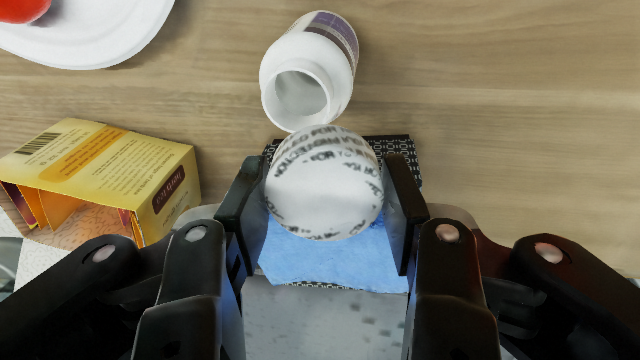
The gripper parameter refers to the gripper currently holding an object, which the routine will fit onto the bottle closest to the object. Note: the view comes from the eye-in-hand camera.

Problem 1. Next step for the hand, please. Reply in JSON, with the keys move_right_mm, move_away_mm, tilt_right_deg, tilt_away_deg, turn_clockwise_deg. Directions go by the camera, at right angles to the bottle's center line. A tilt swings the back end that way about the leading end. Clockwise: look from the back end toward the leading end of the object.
{"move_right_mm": -20.4, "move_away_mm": -3.1, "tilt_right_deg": -7, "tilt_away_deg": 4, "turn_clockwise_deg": 0}

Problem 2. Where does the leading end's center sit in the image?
(325, 170)

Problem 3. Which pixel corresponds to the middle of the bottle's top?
(295, 103)

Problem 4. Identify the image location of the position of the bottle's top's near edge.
(306, 69)

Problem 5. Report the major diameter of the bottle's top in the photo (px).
72 px

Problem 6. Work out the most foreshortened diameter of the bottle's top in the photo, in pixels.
63 px

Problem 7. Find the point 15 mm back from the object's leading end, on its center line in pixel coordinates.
(325, 196)

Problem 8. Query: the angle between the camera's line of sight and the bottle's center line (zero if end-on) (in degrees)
28°

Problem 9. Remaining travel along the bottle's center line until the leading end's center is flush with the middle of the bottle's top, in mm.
33.5 mm

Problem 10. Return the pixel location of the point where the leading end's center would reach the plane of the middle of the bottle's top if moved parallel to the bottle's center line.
(336, 126)
